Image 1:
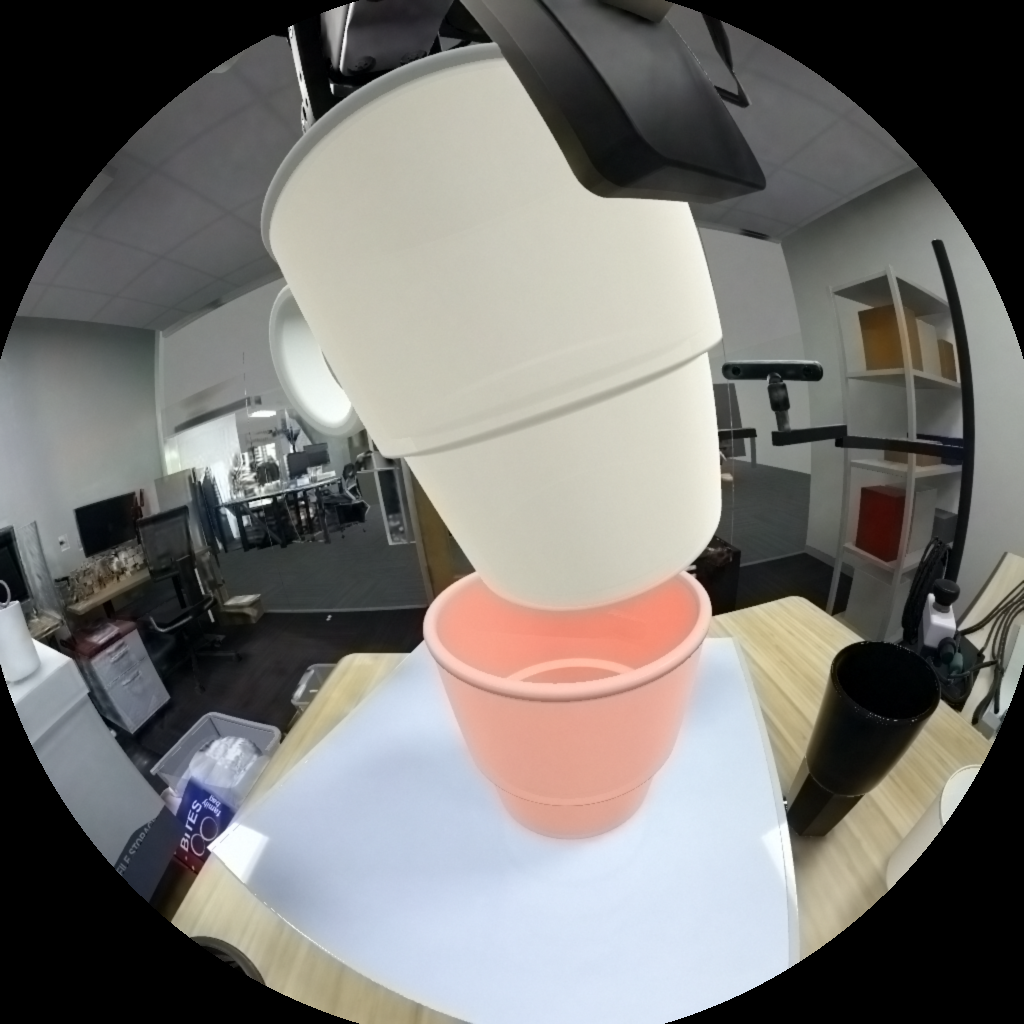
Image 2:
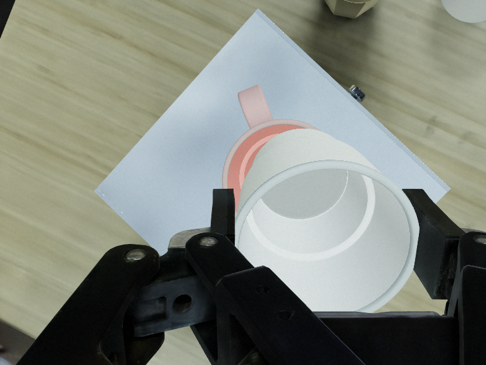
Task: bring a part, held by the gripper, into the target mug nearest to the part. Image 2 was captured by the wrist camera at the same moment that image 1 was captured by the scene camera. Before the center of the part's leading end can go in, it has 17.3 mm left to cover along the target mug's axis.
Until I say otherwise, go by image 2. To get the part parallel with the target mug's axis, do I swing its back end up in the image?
Yes
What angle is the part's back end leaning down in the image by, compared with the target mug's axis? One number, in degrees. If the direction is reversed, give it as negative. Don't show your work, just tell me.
+19
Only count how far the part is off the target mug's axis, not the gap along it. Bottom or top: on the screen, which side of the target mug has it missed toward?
top
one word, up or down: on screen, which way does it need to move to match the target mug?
down
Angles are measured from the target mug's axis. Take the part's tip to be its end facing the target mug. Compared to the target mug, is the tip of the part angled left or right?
Left.
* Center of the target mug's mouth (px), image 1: (565, 597)
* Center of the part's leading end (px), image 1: (596, 524)
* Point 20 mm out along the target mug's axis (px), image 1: (558, 507)
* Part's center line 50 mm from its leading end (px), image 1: (496, 257)
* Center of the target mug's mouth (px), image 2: (283, 181)
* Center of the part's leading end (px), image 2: (300, 176)
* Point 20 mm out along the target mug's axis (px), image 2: (282, 183)
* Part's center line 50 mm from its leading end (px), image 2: (317, 227)
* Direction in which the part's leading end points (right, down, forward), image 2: [0.00, -0.38, 0.92]
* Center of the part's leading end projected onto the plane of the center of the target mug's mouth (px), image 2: (299, 175)
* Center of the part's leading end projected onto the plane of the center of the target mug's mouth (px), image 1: (599, 606)
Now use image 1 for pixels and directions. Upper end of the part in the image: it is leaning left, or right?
left
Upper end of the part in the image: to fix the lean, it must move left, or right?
right
